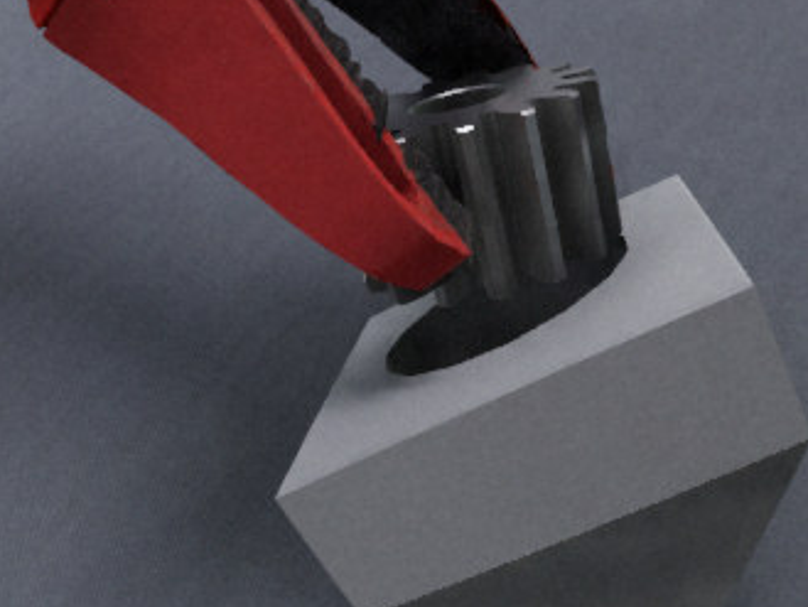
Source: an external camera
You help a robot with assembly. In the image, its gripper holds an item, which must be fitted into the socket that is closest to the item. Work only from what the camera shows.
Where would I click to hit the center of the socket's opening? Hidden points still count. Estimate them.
x=503, y=298
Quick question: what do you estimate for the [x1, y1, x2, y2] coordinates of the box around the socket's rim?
[386, 233, 627, 375]
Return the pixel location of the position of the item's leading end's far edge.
x=476, y=209
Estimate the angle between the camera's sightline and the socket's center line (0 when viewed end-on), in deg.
75
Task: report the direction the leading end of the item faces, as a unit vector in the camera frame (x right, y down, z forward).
[0.17, 0.81, 0.56]
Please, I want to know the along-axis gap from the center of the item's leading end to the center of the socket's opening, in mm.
9.0
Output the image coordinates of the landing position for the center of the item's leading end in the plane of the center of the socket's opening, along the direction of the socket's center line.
x=517, y=294
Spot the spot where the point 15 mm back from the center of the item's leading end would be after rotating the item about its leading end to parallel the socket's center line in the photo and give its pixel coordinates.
x=449, y=165
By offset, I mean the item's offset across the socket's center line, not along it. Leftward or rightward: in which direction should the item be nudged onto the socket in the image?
Leftward
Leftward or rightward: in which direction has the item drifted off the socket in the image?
Rightward
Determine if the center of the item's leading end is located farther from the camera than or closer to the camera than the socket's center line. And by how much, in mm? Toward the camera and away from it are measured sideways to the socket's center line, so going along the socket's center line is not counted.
1.5 mm closer
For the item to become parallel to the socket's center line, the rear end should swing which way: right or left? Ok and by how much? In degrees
14 degrees left
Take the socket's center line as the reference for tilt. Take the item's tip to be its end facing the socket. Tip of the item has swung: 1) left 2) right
1
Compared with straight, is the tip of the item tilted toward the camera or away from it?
The tip is tilted 10° away from the camera.
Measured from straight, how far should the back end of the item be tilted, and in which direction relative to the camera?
10°, away from the camera
